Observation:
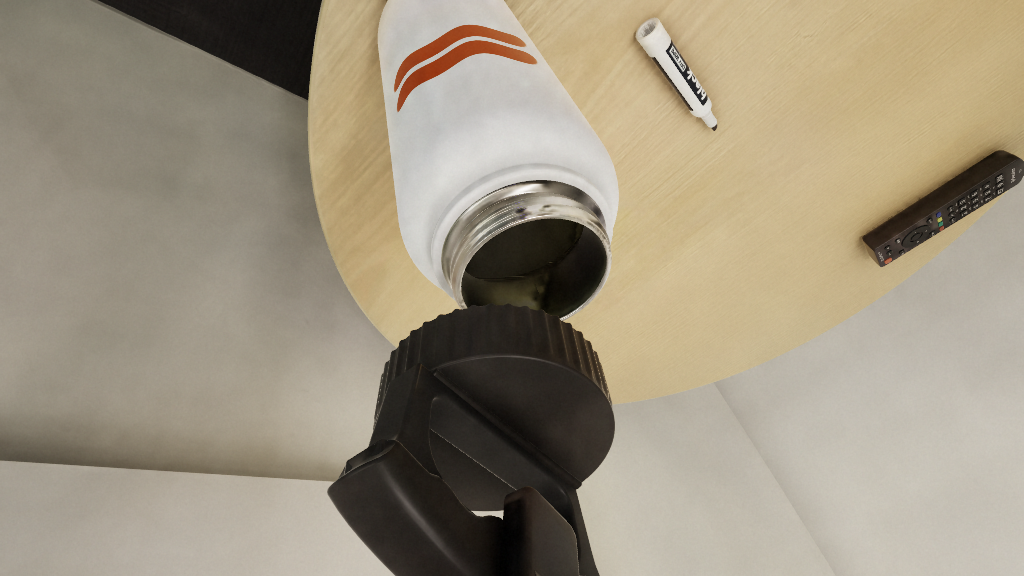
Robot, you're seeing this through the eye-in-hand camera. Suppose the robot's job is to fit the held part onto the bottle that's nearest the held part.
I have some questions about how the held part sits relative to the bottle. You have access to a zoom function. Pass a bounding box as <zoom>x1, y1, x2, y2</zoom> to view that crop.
<zoom>300, 106, 770, 576</zoom>
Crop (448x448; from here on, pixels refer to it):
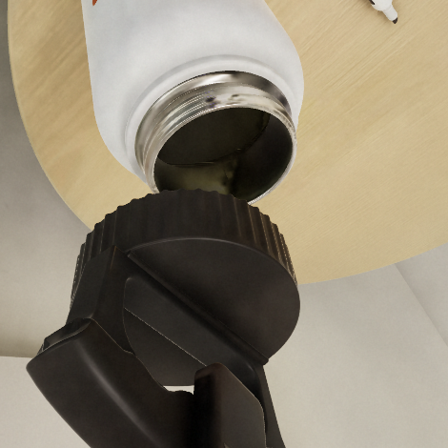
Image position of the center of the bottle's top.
[224, 166]
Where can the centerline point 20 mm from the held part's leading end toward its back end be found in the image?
[186, 321]
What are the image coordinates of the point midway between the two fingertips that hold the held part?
[193, 403]
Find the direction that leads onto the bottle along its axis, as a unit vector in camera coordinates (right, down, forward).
[-0.22, -0.70, 0.68]
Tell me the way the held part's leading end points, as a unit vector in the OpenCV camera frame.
[-0.07, -0.57, 0.82]
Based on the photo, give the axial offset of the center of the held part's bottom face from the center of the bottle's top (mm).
36.3 mm
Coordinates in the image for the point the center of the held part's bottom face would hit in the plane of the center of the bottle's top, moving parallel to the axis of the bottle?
[165, 191]
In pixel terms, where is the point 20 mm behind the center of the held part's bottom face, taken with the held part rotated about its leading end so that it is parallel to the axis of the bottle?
[197, 326]
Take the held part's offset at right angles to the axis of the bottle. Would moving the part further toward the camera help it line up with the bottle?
Yes
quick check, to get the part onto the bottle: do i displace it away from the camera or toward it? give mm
toward the camera, 3.8 mm
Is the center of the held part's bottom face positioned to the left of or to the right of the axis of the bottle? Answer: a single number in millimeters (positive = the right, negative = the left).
-24.4
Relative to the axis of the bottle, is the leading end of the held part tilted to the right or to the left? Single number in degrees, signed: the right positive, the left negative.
7
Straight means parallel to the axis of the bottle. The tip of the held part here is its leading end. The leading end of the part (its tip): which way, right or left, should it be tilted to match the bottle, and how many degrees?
Left, 7°
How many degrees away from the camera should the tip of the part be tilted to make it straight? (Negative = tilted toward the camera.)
-12°
